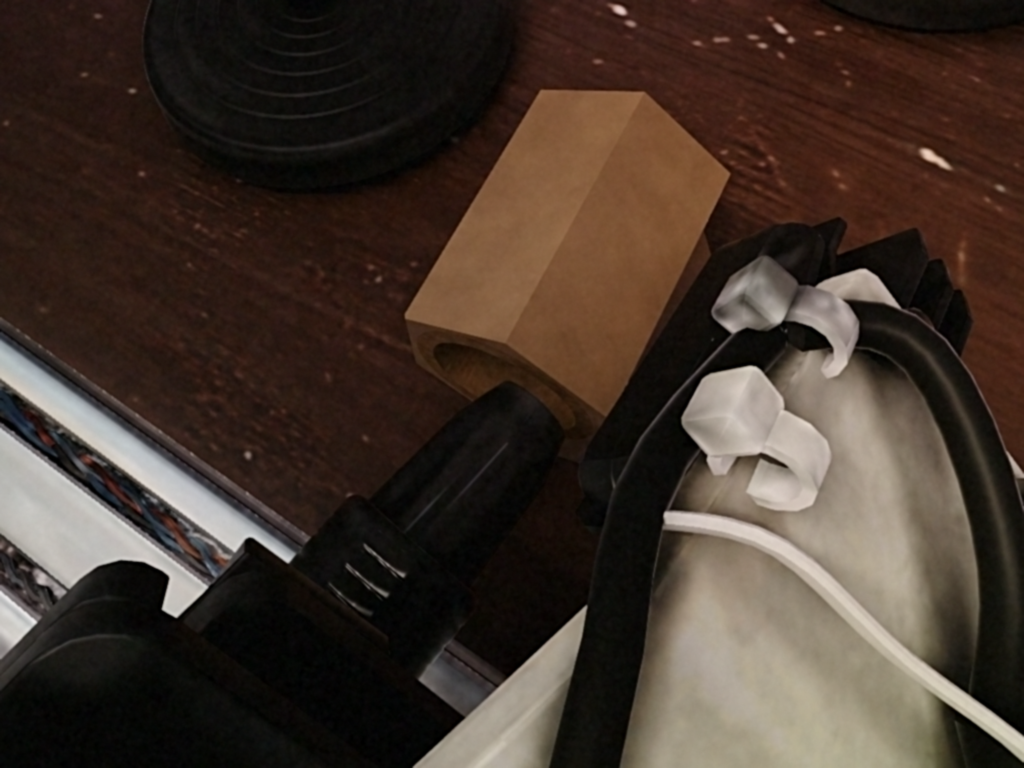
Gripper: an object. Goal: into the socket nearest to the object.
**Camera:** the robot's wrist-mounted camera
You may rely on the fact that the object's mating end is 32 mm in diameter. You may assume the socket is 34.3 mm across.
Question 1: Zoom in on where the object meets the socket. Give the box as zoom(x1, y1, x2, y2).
zoom(200, 220, 660, 680)
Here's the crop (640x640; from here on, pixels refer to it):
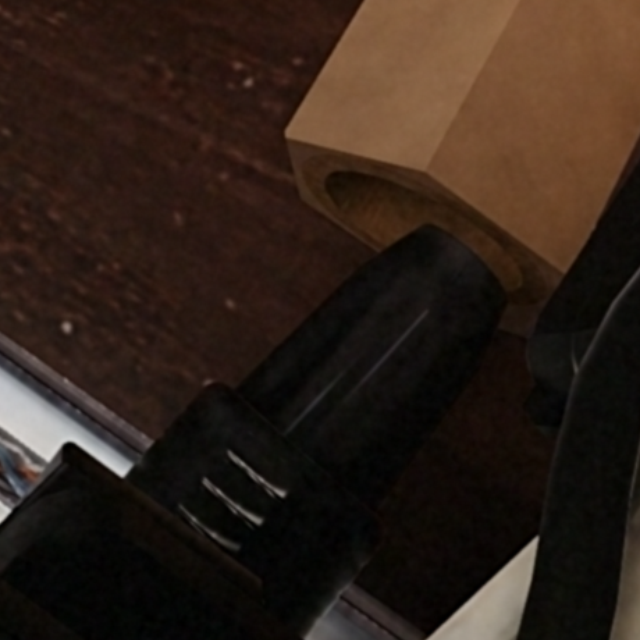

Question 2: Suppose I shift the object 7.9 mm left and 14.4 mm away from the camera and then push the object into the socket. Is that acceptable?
No. Swing the object's back end 12° right and 5° towards the camera, pivoting on its leading end. Then make that move, and guide it straight in.
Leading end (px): (468, 260)
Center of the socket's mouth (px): (422, 233)
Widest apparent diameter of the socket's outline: 223 px
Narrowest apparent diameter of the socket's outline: 64 px
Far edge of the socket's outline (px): (410, 260)
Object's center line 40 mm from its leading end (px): (279, 482)
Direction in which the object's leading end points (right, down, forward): [0.64, -0.74, 0.20]
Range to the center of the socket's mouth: 18.0 cm
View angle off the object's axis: 79°
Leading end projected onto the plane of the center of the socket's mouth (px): (483, 233)
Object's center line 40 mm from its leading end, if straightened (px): (332, 519)
